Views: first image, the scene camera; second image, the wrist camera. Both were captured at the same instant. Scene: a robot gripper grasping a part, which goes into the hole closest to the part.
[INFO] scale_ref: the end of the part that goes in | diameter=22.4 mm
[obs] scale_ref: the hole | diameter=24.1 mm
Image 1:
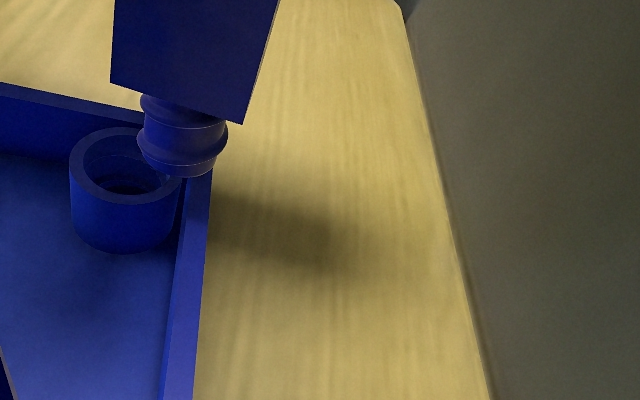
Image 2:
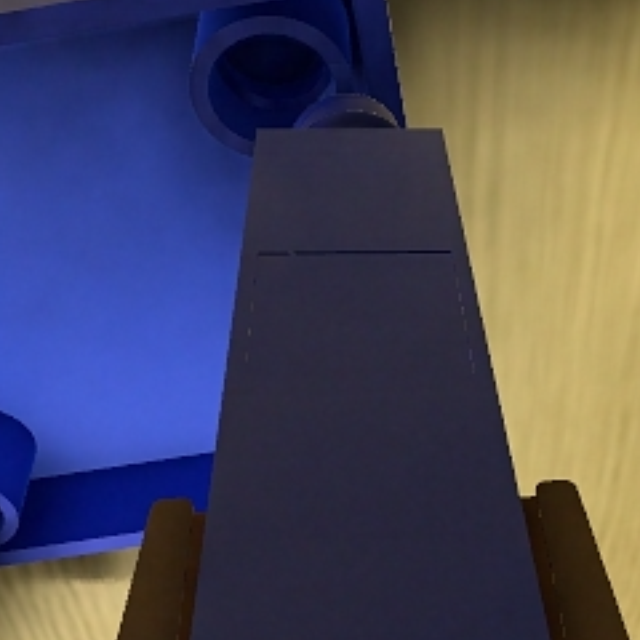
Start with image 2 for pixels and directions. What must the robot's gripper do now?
Swing the part's tail end 7° away from the viewer, pivoting on its leading end. Move the part 14.2 mm to the left and 2.9 mm toward the viewer. Then slide it straight in.
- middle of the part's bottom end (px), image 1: (179, 154)
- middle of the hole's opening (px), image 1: (129, 163)
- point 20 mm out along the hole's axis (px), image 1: (133, 112)
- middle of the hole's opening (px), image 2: (271, 91)
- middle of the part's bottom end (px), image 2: (347, 141)
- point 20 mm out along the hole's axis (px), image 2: (269, 148)
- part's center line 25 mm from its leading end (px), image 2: (349, 208)
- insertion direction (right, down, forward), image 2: [-0.06, -0.64, 0.76]
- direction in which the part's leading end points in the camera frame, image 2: [-0.05, -0.55, 0.83]
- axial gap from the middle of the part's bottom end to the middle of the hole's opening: 13.1 mm
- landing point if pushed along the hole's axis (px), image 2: (344, 104)
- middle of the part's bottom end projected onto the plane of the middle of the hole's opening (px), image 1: (173, 185)

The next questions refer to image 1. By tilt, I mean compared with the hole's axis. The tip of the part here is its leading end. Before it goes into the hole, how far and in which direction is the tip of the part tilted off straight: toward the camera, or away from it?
7° toward the camera

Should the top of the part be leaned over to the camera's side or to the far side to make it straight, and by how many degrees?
To the camera's side, 7 degrees.
